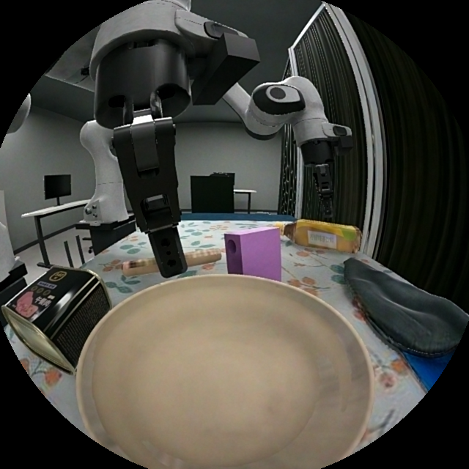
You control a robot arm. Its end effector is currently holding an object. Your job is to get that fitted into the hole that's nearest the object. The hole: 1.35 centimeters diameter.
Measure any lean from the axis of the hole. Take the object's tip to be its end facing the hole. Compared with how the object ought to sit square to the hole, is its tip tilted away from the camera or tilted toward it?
Toward it
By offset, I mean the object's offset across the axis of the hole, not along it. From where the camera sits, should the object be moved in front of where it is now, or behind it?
in front
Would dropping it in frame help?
No
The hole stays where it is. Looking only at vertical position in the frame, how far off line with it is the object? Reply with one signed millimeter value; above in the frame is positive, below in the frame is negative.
-3.9 mm
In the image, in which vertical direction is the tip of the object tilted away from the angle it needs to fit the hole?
Down
